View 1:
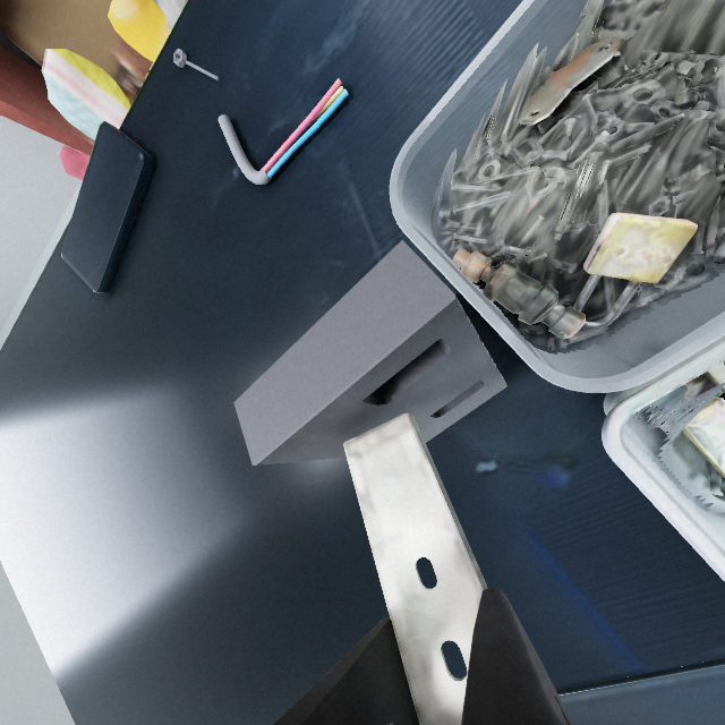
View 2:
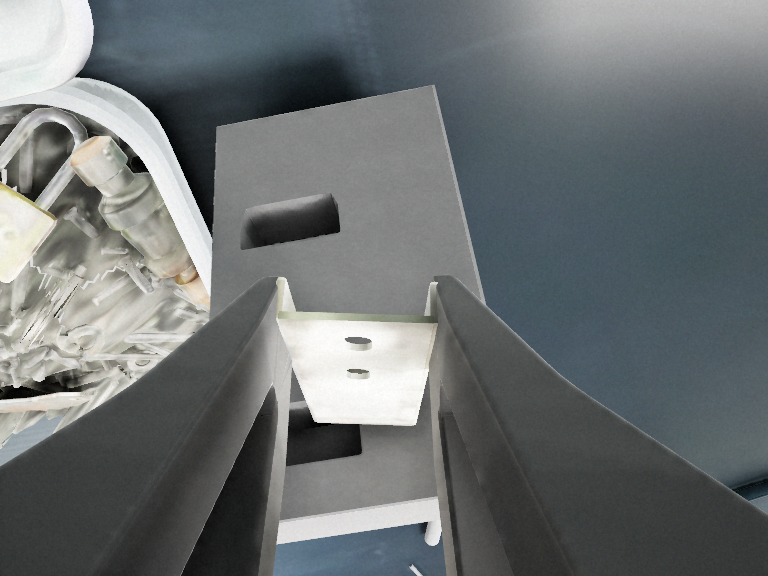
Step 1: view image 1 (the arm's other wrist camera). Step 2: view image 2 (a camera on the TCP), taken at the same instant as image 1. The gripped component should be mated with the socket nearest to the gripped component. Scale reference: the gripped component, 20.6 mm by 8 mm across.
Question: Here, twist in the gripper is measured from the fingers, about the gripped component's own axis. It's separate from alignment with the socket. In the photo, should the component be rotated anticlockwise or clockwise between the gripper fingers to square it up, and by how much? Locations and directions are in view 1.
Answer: It should be rotated 3° anticlockwise between the fingers.
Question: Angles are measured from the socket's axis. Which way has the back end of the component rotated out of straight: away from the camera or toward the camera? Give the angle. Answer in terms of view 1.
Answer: Toward the camera, 4°
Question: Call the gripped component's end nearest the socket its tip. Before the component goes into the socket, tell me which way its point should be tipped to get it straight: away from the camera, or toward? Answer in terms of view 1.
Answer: Toward
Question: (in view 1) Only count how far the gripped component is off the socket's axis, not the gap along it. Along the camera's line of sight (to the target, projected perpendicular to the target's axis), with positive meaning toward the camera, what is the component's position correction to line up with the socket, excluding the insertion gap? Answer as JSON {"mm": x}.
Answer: {"mm": 5.6}
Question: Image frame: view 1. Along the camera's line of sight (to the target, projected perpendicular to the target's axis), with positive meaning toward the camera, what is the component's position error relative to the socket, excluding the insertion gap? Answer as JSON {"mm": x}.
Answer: {"mm": -5.6}
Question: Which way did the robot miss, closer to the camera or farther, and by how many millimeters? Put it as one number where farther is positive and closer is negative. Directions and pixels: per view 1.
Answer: +5.6 mm
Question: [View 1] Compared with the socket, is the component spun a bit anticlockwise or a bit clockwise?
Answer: clockwise
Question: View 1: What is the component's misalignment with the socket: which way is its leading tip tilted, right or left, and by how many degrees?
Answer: Right, 9 degrees
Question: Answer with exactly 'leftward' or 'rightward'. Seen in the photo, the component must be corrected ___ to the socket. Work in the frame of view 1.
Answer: rightward
